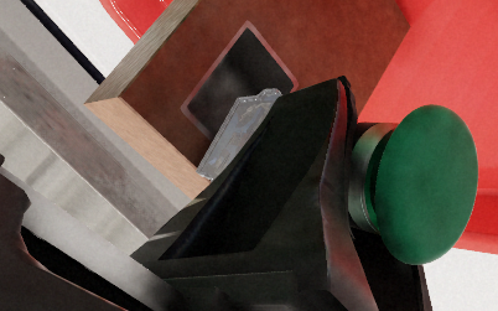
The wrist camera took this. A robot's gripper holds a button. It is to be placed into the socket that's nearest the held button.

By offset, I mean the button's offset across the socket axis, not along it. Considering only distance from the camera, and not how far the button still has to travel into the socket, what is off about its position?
It is too close to the camera
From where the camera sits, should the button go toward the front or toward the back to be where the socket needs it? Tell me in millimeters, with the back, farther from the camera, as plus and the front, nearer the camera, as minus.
+3 mm
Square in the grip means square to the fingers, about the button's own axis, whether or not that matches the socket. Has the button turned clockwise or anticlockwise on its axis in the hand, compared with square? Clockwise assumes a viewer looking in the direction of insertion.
Anticlockwise
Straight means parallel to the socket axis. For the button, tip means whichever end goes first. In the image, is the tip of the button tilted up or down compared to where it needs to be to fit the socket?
up
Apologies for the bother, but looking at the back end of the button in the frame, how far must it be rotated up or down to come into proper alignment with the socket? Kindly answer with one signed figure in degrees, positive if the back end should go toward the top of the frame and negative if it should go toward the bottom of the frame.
+4.4°
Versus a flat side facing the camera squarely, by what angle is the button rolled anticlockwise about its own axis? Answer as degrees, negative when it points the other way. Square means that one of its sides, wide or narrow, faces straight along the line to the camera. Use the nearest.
-24.4
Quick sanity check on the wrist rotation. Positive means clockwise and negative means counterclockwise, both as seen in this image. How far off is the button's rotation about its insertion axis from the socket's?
-7.6°
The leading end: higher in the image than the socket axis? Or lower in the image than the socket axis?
Lower
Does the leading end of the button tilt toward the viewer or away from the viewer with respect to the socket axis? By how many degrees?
0.8 deg toward
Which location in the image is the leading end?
(243, 155)
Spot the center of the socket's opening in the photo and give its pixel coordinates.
(244, 95)
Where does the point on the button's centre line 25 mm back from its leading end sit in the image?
(293, 163)
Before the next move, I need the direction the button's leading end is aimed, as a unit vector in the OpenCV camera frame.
[-0.60, -0.10, 0.79]
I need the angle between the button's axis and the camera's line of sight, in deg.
37.9
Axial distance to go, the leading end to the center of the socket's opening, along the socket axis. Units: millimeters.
2 mm
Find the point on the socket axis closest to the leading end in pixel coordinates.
(247, 94)
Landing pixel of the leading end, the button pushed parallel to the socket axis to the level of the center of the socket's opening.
(241, 155)
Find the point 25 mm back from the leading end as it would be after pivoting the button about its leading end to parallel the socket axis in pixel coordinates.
(292, 157)
